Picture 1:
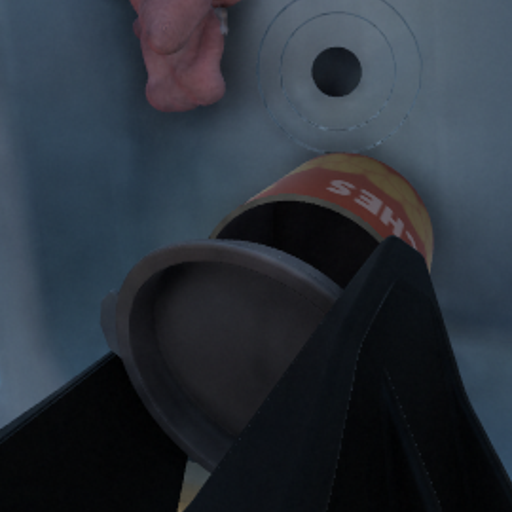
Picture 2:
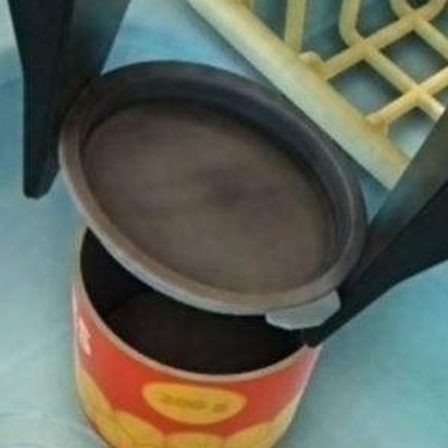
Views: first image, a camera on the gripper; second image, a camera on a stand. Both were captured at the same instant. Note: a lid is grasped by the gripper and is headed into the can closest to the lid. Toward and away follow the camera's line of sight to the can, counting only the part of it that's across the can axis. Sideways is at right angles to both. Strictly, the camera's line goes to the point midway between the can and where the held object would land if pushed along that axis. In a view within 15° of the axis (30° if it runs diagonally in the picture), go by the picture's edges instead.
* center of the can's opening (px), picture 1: x=300, y=308
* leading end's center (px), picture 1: x=264, y=356
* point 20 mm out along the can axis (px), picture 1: x=272, y=353
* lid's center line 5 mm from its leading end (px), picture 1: x=253, y=374
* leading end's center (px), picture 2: x=212, y=203
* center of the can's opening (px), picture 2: x=211, y=267
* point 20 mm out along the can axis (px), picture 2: x=221, y=215
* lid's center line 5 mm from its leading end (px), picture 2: x=219, y=188
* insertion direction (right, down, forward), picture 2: [-0.30, 0.46, 0.84]
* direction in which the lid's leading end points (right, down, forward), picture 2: [-0.46, 0.49, 0.73]
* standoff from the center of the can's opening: 25.8 mm
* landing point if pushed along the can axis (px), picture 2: x=199, y=271
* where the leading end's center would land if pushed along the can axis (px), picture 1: x=302, y=297
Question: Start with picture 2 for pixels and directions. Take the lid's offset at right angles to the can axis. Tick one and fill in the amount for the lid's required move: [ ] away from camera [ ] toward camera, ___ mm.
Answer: Away from camera, 1.9 mm
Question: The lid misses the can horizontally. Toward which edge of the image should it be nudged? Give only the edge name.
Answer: right
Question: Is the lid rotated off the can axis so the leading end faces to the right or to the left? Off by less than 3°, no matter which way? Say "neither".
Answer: left
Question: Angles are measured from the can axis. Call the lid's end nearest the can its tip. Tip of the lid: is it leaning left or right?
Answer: Left.
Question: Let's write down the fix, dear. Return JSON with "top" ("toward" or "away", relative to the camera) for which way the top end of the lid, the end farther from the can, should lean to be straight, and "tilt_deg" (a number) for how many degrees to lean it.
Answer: {"top": "toward", "tilt_deg": 5}
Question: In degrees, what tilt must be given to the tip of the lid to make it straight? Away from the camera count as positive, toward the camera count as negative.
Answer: +5°
